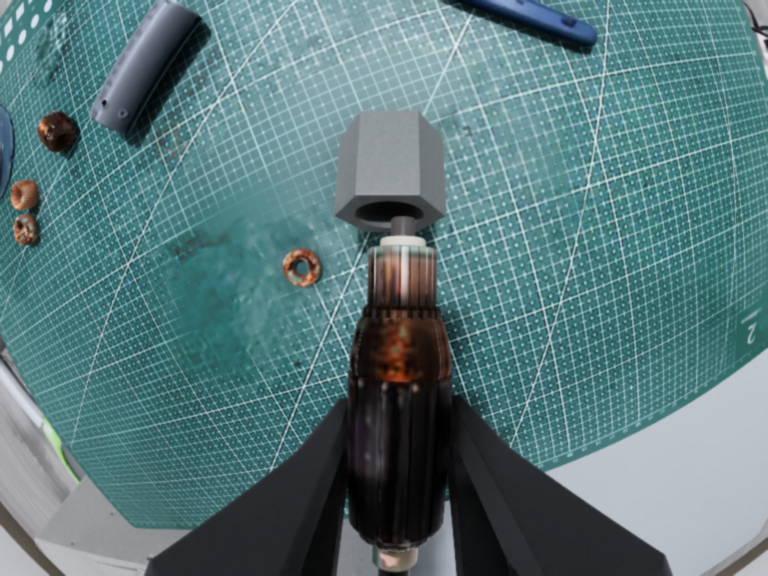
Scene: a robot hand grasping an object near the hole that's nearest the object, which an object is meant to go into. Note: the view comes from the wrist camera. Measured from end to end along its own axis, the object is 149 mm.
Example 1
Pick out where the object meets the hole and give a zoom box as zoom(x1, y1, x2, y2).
zoom(250, 150, 590, 490)
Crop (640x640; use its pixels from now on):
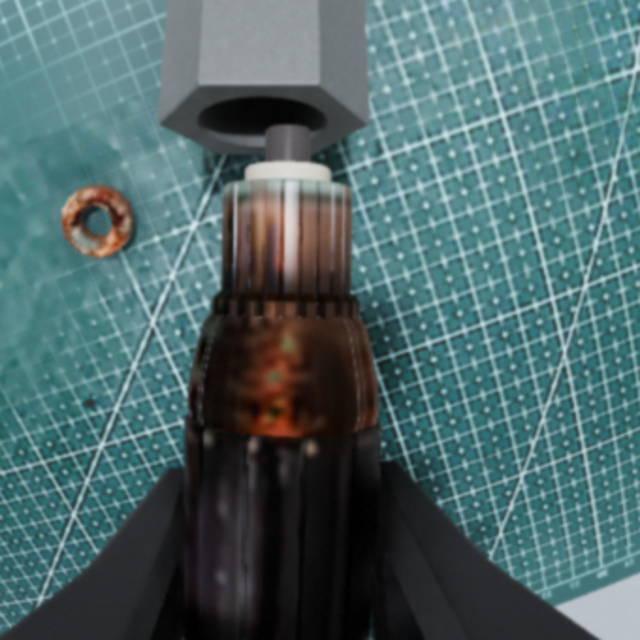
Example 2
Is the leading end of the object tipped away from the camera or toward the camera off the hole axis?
Toward
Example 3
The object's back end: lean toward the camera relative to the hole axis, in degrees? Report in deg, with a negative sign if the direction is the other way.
-9
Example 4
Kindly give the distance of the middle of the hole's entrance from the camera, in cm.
11.1 cm
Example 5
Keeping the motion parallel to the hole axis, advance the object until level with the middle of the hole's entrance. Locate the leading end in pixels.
(288, 113)
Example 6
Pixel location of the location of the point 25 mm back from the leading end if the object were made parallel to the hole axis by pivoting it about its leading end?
(286, 293)
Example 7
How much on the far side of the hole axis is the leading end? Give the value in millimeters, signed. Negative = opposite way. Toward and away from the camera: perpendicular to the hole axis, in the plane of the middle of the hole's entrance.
-4.4
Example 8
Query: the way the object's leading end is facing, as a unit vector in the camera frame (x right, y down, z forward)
[0.02, -1.00, 0.03]
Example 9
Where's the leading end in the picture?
(288, 128)
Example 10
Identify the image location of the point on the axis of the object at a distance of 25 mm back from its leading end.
(286, 295)
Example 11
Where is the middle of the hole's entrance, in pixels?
(262, 123)
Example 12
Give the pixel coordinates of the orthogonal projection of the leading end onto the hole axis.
(262, 138)
